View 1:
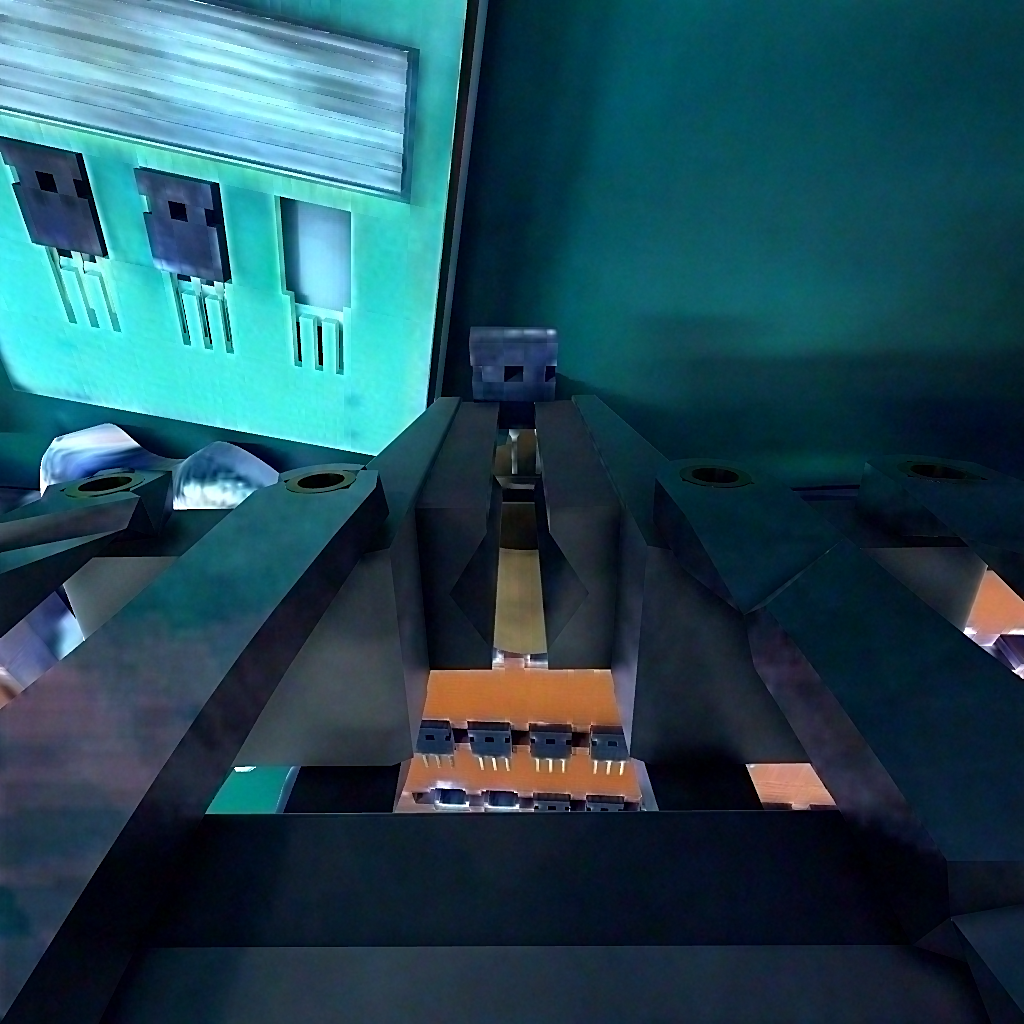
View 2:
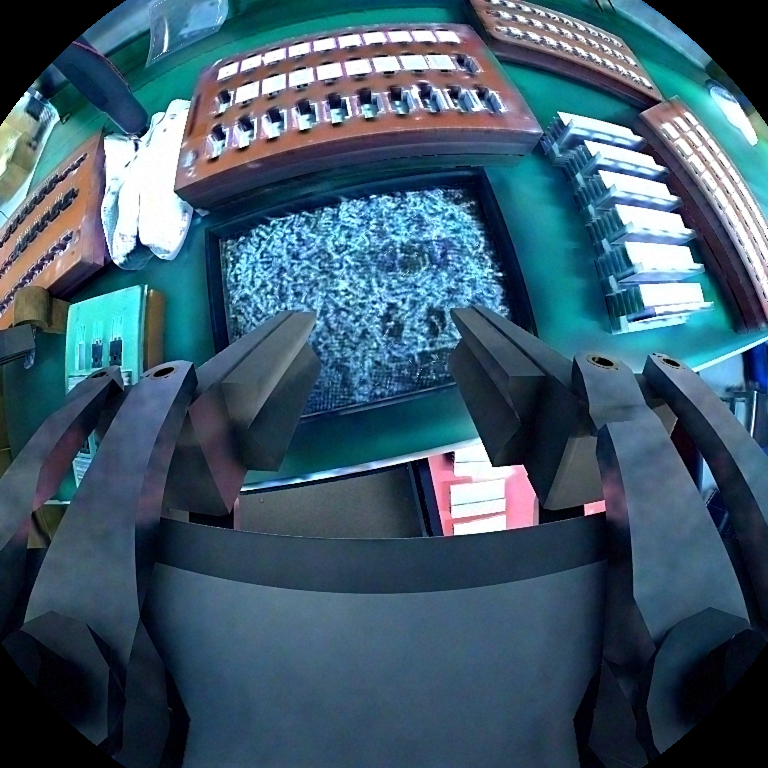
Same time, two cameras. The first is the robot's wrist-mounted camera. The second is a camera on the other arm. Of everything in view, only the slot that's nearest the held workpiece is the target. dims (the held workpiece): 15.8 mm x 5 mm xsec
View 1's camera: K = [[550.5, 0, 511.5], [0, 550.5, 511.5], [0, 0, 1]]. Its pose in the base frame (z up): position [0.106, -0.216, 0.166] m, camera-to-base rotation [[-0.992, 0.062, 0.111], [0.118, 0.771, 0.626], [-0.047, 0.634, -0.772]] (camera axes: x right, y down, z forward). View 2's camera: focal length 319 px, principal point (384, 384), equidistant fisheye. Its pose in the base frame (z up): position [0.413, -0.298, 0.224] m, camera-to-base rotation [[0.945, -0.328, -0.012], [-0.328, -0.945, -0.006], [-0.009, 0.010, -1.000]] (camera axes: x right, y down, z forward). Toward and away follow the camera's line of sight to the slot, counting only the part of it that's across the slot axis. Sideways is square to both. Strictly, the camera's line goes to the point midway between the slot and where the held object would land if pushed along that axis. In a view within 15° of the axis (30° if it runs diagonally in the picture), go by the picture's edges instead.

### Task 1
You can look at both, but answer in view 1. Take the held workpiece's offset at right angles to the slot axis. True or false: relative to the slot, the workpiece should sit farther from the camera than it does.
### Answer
False
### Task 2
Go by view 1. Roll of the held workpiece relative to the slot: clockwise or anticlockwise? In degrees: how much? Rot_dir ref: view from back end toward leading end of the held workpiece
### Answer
2° anticlockwise
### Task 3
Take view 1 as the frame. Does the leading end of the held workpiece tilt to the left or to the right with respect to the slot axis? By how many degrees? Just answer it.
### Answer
1° left
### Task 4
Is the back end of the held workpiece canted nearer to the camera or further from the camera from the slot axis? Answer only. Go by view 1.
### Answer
nearer
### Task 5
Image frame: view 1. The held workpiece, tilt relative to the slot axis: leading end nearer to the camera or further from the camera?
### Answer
further
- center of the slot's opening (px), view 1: (527, 489)
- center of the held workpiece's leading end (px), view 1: (514, 472)
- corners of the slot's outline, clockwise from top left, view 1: (486, 477), (570, 478), (571, 502), (482, 501)
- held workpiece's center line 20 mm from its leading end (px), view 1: (514, 406)
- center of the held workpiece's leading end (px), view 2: (33, 329)
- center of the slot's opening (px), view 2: (30, 327)
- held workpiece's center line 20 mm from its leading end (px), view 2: (30, 349)
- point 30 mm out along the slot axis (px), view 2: (31, 358)
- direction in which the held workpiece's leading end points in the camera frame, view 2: [-0.21, -0.96, 0.20]
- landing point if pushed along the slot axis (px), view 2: (33, 326)
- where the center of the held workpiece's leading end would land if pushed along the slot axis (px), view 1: (514, 482)
